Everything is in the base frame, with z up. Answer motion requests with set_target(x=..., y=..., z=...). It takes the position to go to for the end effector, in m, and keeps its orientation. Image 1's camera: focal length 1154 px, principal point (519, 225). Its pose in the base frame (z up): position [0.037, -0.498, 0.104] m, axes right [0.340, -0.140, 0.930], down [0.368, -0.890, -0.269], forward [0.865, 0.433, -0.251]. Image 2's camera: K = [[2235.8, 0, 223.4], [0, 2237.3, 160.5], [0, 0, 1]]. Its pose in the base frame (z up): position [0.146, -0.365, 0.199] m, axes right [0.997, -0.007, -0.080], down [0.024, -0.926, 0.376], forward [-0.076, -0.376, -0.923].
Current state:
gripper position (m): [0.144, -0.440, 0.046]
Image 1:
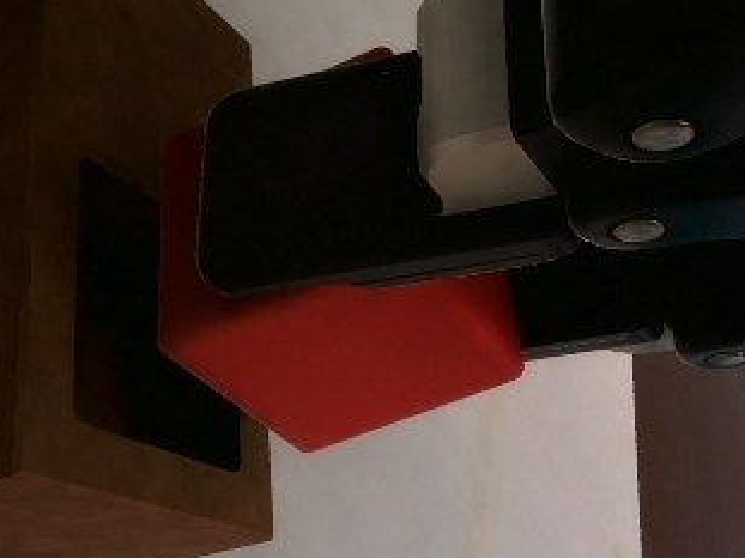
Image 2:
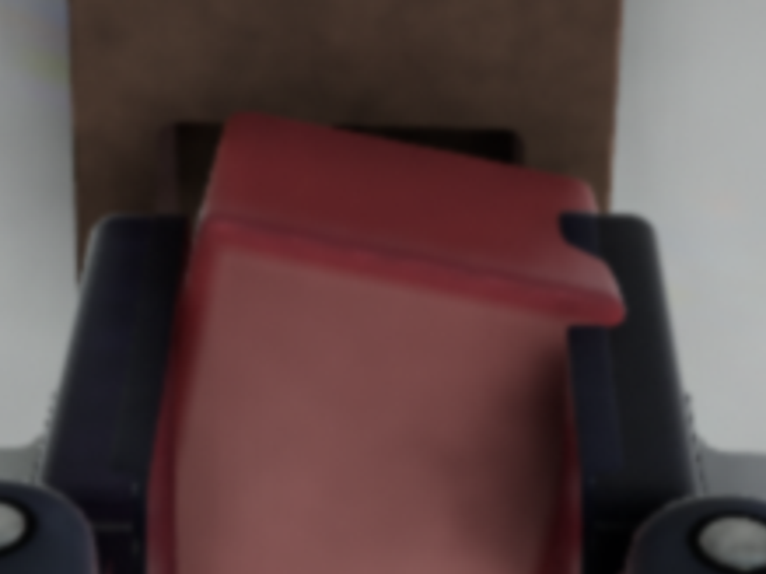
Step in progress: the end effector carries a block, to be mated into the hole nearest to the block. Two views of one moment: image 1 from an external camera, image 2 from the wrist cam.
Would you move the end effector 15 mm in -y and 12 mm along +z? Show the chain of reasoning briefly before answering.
Now at [0.144, -0.440, 0.046]
Move by [0.000, -0.015, 0.012]
x: 0.144 + 0.000 = 0.144
y: -0.440 - 0.015 = -0.455
z: 0.046 + 0.012 = 0.058
Final answer: set_target(x=0.144, y=-0.455, z=0.058)
